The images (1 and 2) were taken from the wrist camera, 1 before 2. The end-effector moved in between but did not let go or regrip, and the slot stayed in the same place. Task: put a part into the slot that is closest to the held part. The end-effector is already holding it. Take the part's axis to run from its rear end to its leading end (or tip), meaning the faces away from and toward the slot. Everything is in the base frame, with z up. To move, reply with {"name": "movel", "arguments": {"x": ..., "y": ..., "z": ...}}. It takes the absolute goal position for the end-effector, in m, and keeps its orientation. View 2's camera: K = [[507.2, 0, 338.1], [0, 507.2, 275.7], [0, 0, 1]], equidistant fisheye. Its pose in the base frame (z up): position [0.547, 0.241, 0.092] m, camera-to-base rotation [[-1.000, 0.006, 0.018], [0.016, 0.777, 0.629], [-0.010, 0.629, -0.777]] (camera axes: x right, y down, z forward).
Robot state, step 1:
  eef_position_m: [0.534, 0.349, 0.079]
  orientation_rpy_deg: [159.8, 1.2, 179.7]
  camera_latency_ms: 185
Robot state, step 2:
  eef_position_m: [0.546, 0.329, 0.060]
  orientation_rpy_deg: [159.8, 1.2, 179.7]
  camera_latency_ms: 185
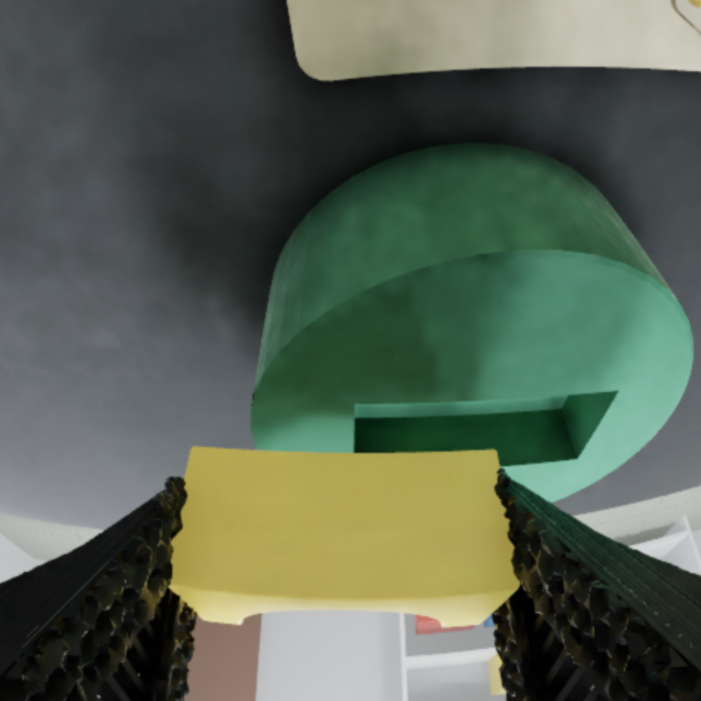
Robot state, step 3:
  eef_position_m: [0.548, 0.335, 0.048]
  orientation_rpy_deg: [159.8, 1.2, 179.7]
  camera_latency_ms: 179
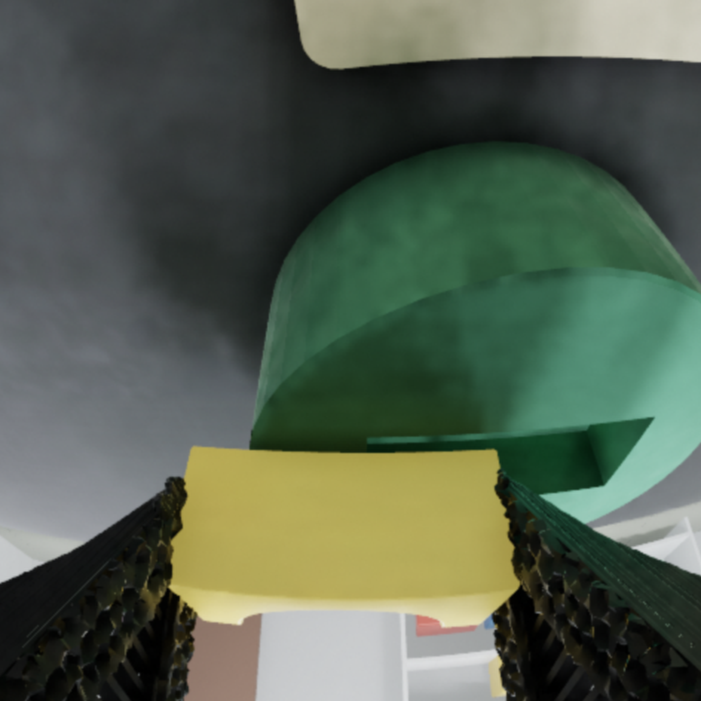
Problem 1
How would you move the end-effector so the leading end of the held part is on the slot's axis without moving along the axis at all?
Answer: {"name": "movel", "arguments": {"x": 0.514, "y": 0.332, "z": 0.048}}
